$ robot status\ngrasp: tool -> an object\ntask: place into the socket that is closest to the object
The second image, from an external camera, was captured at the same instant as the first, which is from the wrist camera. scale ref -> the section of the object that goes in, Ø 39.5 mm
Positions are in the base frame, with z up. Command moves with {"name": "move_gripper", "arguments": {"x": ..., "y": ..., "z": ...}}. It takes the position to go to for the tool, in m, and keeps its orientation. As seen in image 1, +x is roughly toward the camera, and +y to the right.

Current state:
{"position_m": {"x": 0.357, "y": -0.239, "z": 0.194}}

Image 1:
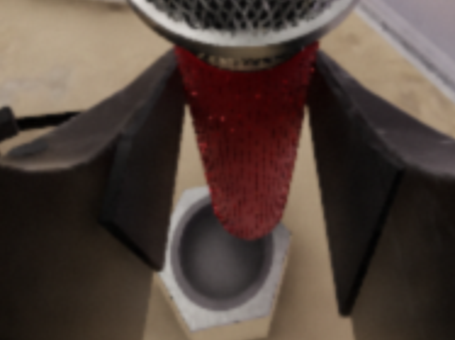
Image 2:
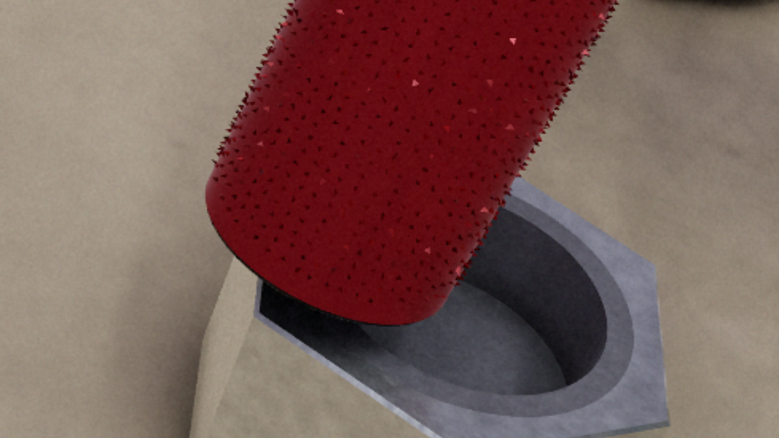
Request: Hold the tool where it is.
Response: {"name": "move_gripper", "arguments": {"x": 0.357, "y": -0.239, "z": 0.194}}
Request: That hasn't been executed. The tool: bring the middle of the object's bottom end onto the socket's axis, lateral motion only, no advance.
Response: {"name": "move_gripper", "arguments": {"x": 0.375, "y": -0.256, "z": 0.194}}
